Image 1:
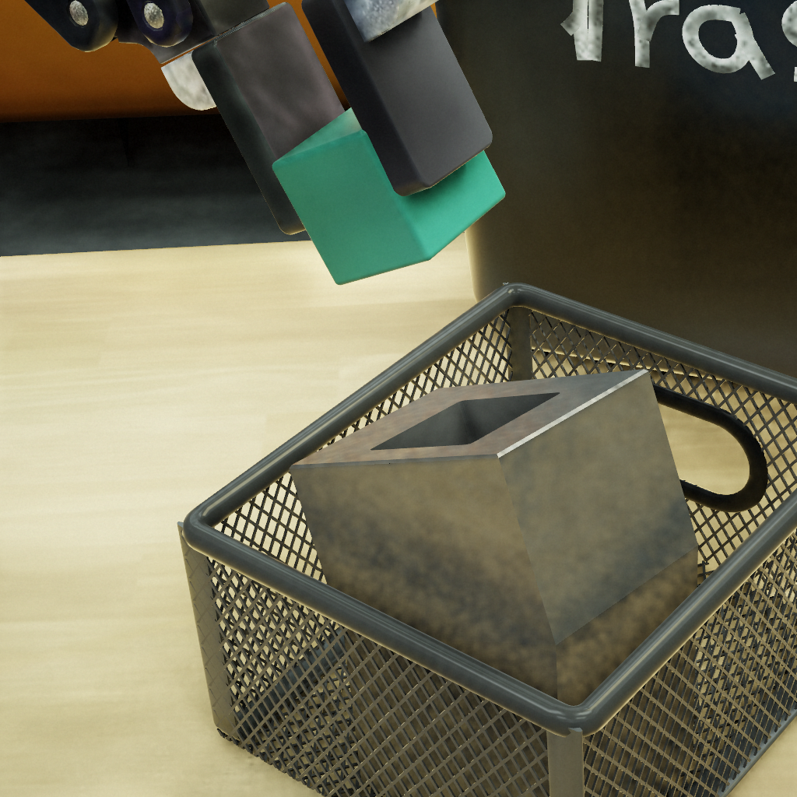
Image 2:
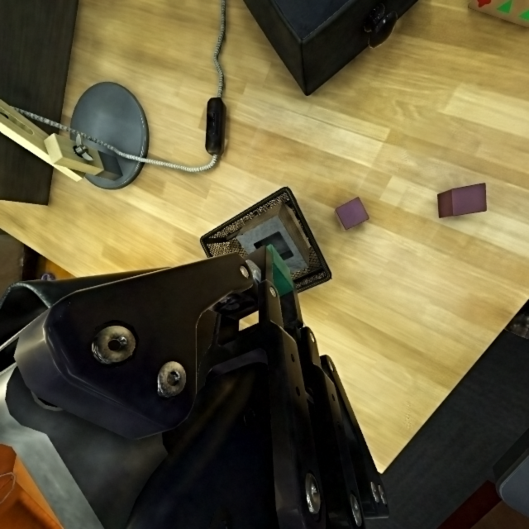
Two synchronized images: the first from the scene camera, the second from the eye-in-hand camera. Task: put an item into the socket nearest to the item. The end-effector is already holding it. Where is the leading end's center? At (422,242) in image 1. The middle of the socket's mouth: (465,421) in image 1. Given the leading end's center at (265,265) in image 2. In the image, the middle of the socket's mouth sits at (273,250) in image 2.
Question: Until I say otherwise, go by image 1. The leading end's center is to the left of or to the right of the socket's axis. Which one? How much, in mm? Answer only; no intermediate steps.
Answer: 2 mm right

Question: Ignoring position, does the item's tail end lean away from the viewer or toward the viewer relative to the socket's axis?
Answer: toward

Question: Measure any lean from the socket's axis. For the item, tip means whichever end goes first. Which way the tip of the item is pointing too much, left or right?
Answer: It points too much to the right.

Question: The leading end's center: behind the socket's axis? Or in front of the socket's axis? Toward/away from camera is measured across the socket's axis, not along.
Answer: in front

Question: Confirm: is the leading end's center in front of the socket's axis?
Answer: yes

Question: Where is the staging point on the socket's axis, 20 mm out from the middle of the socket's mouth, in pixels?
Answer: (434,321)

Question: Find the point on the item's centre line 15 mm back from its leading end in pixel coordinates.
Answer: (383,169)

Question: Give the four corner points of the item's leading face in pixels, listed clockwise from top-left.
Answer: (335,288), (414,224), (510,195), (430,261)

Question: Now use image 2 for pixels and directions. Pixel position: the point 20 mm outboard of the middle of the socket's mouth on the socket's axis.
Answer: (270,262)

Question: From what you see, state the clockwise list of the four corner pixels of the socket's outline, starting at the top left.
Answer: (252,244), (279,230), (294,256), (268,266)

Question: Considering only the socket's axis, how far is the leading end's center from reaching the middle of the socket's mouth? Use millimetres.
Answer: 36 mm

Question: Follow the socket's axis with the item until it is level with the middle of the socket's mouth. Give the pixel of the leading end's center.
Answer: (273,242)

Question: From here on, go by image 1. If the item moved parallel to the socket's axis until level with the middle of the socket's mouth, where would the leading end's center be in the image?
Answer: (478,426)
